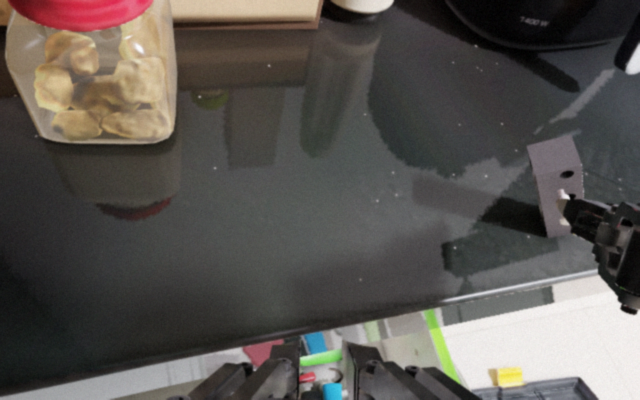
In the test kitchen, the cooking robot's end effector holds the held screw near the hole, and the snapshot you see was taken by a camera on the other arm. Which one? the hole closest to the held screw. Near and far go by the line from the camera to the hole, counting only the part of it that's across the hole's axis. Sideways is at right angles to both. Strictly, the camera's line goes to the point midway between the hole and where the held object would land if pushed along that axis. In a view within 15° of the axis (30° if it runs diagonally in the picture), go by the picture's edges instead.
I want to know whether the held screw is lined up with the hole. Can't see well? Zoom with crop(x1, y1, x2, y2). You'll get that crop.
crop(510, 130, 610, 230)
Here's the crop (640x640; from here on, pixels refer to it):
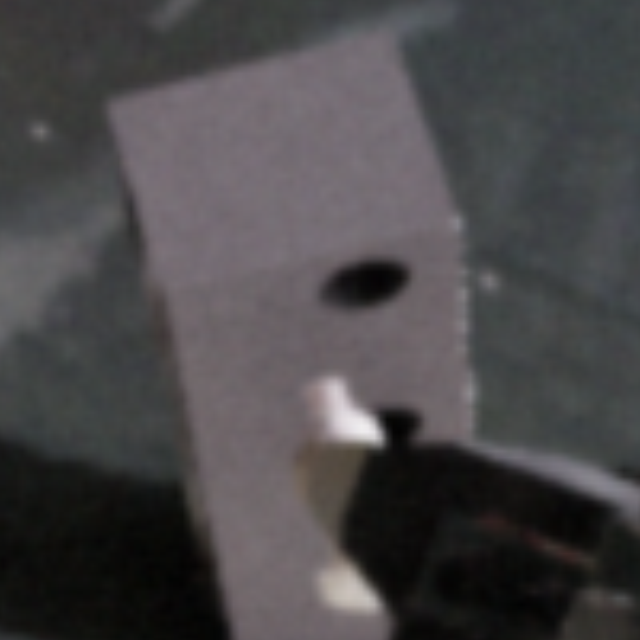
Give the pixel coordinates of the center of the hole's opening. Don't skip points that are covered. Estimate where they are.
[364, 285]
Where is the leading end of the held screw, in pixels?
[323, 386]
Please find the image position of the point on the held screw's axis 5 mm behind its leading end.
[335, 427]
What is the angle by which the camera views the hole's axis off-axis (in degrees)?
57.3 deg
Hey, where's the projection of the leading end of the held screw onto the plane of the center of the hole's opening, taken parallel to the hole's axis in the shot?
[306, 331]
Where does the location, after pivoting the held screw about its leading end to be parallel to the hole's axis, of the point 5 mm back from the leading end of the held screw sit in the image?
[336, 426]
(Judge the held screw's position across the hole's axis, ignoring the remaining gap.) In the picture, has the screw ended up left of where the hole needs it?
Yes
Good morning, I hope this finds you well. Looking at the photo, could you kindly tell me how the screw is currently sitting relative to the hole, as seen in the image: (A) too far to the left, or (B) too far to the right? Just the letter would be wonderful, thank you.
A
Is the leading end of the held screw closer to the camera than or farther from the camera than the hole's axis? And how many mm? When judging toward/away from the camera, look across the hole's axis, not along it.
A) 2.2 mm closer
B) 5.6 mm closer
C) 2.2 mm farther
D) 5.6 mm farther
D
